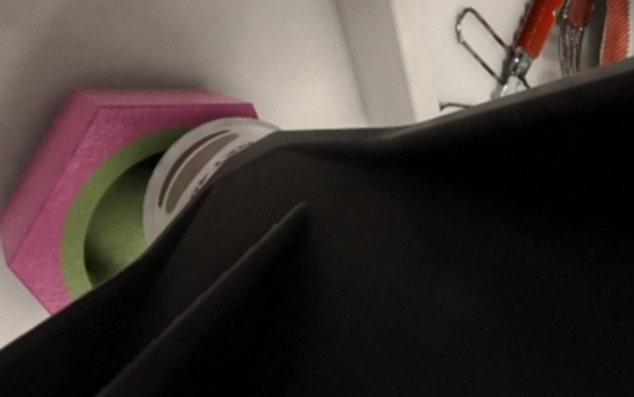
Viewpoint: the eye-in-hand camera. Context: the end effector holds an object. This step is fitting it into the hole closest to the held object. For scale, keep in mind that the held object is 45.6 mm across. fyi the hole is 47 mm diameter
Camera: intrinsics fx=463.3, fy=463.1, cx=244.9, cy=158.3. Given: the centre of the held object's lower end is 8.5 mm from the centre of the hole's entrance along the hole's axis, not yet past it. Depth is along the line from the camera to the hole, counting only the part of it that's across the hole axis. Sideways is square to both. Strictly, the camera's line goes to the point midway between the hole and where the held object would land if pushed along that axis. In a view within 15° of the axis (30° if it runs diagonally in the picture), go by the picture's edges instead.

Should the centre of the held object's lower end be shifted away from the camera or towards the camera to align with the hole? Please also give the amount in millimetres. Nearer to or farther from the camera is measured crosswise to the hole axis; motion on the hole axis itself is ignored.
2 mm towards
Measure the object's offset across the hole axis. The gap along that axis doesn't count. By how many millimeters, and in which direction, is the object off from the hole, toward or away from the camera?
2 mm away from the camera
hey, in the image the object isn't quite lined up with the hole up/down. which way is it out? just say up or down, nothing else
up
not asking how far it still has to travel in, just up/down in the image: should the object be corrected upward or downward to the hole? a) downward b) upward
a
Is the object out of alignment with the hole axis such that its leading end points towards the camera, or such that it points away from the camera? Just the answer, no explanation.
Away
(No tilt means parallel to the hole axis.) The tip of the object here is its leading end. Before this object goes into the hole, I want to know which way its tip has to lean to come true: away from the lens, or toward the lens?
Toward the lens
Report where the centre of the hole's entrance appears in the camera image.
(178, 236)
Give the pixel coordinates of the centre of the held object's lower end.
(235, 209)
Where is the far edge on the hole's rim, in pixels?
(233, 278)
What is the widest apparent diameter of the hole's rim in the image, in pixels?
190
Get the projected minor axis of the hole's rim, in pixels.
154
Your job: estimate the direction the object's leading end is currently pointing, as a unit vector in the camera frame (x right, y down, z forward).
[-0.35, -0.12, 0.93]
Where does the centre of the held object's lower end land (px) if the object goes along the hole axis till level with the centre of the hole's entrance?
(219, 198)
